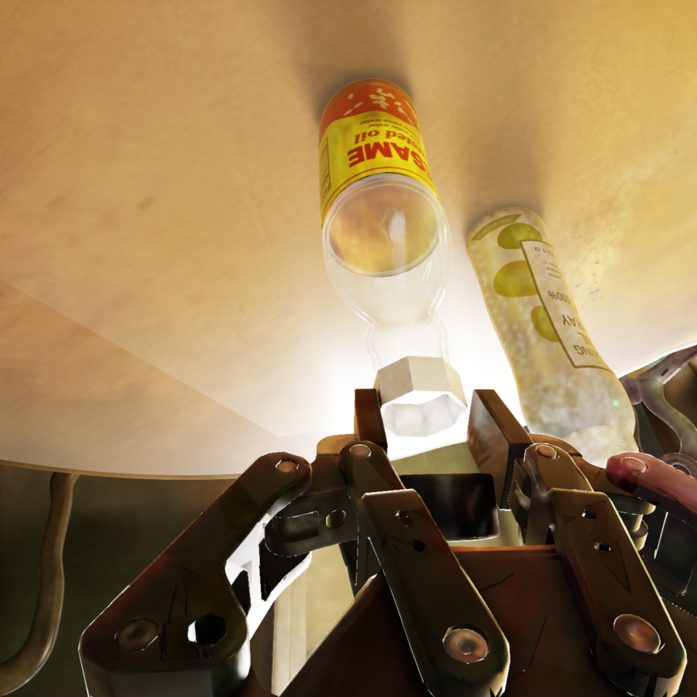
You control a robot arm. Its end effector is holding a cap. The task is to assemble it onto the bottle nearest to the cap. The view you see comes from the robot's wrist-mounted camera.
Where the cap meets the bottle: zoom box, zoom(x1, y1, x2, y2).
zoom(360, 380, 550, 570)
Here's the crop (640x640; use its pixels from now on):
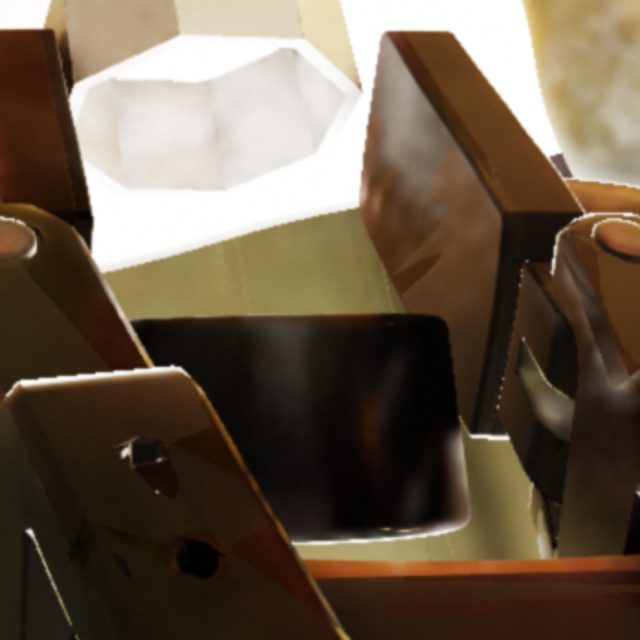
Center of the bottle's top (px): (206, 121)
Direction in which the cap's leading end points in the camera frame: [-0.02, -0.96, 0.28]
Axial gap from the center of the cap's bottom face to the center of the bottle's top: 20.8 mm
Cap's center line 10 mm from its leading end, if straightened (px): (263, 428)
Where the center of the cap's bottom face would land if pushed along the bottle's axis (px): (208, 121)
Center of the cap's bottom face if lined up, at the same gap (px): (241, 320)
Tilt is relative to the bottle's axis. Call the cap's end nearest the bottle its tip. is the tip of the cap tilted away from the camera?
no
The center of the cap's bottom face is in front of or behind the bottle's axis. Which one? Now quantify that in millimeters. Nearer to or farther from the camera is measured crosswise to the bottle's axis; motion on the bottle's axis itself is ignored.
0.0 mm
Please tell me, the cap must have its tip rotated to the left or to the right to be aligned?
To the left.
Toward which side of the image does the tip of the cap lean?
Right
